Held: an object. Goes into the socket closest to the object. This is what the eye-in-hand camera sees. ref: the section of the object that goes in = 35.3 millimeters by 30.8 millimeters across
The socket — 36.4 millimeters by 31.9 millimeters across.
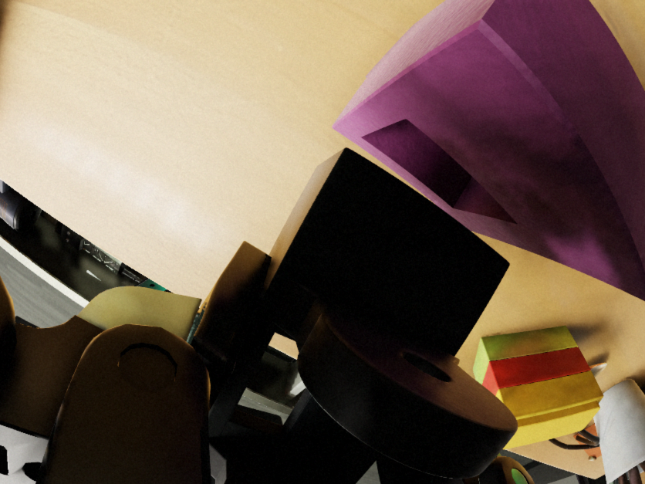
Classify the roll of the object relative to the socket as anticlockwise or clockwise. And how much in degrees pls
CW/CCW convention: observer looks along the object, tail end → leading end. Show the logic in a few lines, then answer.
Across its leading end, its midline runs from (328, 156) to (468, 247)
Matched to the socket, that would run from (329, 156) to (466, 246)
So it's rolled about 2° anticlockwise
So: 2 deg anticlockwise

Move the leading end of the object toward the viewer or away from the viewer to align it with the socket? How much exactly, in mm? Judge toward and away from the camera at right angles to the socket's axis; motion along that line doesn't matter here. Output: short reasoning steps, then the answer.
Leading end at (406, 204), socket at (435, 173)
Gap along the axis ≈ 13.7 mm
Pushed straight in, it lands at (441, 150)
Its miss has a component of 23.0 px toward the viewer
Scale that way ≈ 1.34 px/mm
Offset = 23.0 / 1.34 = 17.2 mm
So: 17.2 mm away

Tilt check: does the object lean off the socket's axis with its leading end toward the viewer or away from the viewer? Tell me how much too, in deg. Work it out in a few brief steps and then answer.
If it were straight, the object would be seen about 81° from end-on
It's seen about 80° from end-on
Its tail end leans 81 - 80 = 1° toward the viewer, so its leading end points away from the viewer
So: 1 deg away

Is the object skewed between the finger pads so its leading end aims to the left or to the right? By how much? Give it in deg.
1 deg left

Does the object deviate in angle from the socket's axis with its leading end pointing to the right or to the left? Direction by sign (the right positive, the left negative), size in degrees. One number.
-4

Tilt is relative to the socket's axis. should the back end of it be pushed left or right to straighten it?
left

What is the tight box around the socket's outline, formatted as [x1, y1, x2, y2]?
[360, 118, 518, 224]

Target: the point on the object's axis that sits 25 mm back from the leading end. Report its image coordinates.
(344, 313)

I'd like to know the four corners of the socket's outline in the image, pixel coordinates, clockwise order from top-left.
(360, 137), (405, 118), (518, 224), (451, 208)

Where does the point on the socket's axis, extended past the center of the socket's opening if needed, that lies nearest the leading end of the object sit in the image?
(407, 217)

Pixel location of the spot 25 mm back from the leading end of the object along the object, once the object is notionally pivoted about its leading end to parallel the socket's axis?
(337, 308)
